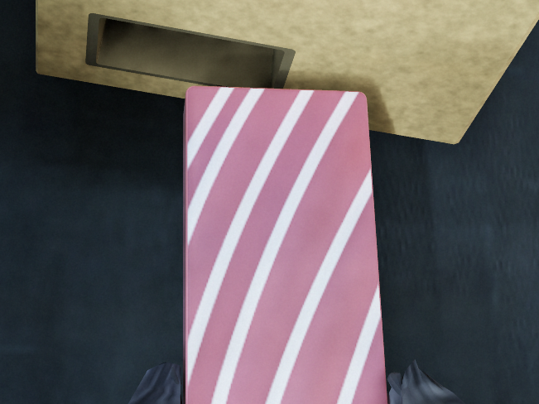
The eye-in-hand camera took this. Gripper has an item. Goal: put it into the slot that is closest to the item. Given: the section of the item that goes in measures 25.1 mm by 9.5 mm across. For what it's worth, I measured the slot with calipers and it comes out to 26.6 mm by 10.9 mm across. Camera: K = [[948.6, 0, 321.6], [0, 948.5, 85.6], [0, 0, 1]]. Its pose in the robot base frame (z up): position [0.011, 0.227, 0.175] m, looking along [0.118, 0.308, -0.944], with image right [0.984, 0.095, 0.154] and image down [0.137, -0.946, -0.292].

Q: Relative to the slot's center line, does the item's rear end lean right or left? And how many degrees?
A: right, 7 degrees
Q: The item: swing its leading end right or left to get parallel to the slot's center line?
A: right
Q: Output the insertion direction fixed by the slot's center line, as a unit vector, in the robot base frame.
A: [0.00, 0.94, -0.33]
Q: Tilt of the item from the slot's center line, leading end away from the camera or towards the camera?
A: towards
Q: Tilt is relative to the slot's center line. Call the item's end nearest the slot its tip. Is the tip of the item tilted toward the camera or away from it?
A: toward
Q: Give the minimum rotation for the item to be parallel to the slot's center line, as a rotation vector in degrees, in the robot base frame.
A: [-13, -2, -7]
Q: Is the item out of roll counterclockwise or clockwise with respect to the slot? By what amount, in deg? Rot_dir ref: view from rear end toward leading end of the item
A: counterclockwise, 4 degrees
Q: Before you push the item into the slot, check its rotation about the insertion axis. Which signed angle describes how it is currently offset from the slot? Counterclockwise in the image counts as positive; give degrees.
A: +4°
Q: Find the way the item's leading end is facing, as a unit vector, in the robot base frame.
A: [-0.13, 0.99, -0.10]
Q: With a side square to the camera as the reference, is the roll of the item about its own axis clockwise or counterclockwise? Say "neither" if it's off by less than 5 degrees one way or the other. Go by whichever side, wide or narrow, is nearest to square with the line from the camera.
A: clockwise
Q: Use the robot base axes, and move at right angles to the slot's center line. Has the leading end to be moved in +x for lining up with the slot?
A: no
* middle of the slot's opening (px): (189, 57)
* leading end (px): (273, 98)
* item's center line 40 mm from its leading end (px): (283, 392)
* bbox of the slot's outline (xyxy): [95, 17, 285, 94]
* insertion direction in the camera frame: [0.04, -0.80, 0.60]
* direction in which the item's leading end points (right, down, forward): [-0.05, -0.92, 0.39]
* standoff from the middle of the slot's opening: 6.8 mm
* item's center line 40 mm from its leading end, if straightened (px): (249, 374)
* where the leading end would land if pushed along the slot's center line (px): (276, 60)
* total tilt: 15 degrees
